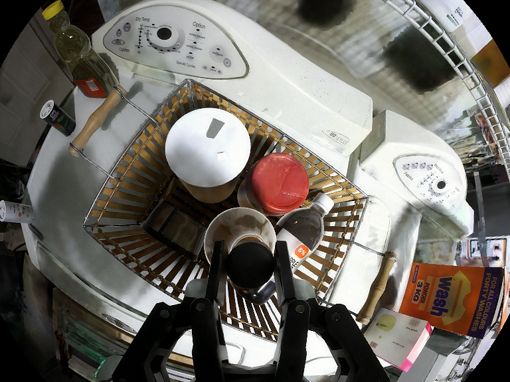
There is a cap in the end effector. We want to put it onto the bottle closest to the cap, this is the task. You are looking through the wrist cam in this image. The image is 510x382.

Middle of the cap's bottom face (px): (250, 261)
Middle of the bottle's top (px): (250, 253)
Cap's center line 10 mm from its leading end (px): (250, 264)
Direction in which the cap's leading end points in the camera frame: [0.01, 0.14, 0.99]
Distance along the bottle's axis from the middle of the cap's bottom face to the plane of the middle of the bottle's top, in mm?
Can't tell exactly when looking along the axis: probably 0 to 15 mm. A side view would settle it.
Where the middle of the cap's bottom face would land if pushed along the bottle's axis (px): (249, 260)
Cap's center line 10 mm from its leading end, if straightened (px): (254, 264)
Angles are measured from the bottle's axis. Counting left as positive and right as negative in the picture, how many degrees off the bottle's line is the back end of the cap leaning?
13°
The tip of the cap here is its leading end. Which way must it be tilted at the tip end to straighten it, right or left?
left
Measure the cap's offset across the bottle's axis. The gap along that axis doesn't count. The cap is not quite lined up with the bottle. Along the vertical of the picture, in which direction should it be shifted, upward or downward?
Upward
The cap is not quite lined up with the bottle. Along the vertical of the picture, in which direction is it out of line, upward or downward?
Downward
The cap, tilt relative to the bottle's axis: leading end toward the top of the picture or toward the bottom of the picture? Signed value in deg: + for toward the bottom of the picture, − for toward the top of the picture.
-2
